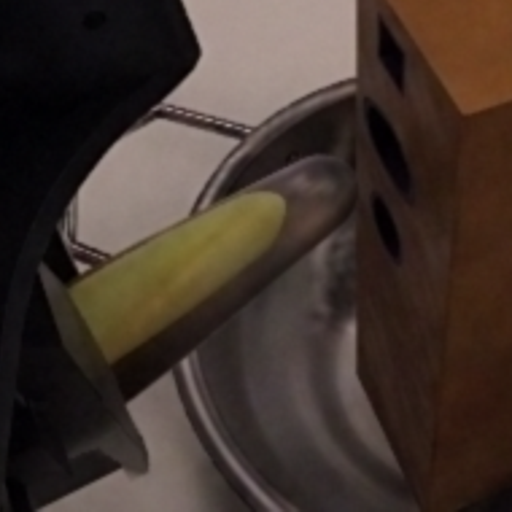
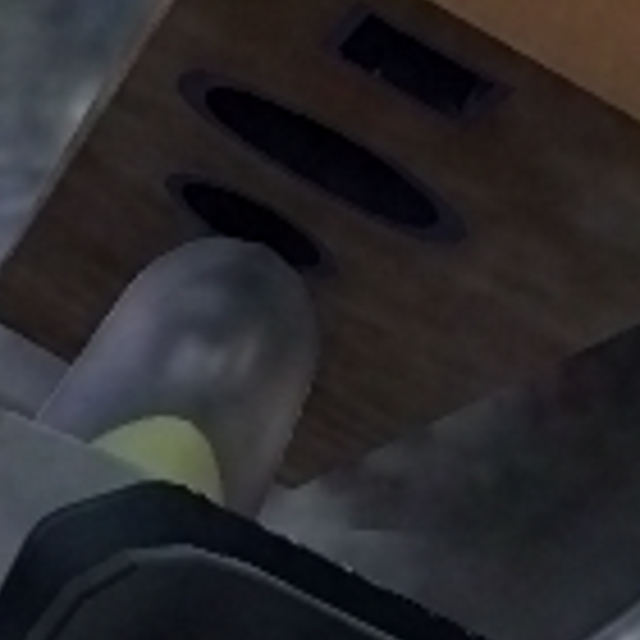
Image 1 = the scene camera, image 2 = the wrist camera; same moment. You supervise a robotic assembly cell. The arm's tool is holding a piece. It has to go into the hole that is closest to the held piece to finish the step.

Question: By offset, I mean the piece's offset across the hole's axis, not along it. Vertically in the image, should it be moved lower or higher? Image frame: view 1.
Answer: Higher
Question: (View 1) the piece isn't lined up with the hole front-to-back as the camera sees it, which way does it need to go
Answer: forward, toward the camera
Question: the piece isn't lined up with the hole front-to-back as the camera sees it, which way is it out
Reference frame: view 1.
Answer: back, away from the camera
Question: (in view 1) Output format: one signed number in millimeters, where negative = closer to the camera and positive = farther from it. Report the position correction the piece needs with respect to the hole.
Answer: -1.6
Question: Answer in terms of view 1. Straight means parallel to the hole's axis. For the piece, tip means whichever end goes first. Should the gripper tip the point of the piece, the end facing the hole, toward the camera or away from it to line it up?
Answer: Away from it
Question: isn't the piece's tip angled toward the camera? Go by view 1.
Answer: yes
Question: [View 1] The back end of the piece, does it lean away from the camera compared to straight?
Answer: Yes
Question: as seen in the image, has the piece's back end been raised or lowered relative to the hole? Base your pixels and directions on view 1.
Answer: it's been lowered.
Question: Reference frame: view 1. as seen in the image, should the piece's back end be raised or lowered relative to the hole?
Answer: it should be raised.
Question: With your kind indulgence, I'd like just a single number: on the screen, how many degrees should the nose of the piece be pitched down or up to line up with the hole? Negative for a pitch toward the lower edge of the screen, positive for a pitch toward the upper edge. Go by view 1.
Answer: -13.6°
